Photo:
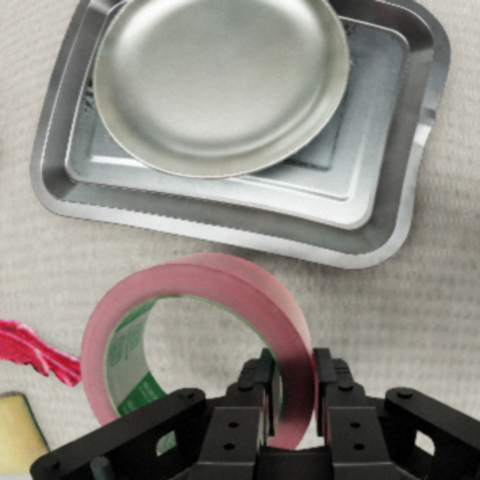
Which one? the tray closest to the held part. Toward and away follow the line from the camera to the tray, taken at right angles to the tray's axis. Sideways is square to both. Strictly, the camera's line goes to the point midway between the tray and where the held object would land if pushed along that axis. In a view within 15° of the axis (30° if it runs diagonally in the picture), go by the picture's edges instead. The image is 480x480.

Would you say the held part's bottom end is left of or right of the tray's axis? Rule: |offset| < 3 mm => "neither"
Right
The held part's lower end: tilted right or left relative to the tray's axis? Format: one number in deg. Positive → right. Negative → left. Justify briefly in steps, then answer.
Lower end at [219, 63]
10 mm back along its center line: [217, 56]
If it were straight, that would be at [215, 56]
The difference has a component of 1.6 px right
At about 1.91 px/mm, that's 1.6 / 1.91 = 0.8 mm
Its tail end leans asin(0.8 / 10) = 5° that way, so its lower end points left
Final answer: -5
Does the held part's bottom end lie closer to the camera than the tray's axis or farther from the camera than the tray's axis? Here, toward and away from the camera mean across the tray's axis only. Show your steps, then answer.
Lower end at [219, 63], tray at [221, 85]
Gap along the axis ≈ 16.6 mm
Pushed straight in, it lands at [224, 74]
Its miss has a component of 8.3 px farther from the camera
Scale that way ≈ 1.43 px/mm
Offset = 8.3 / 1.43 = 5.8 mm
Final answer: Farther
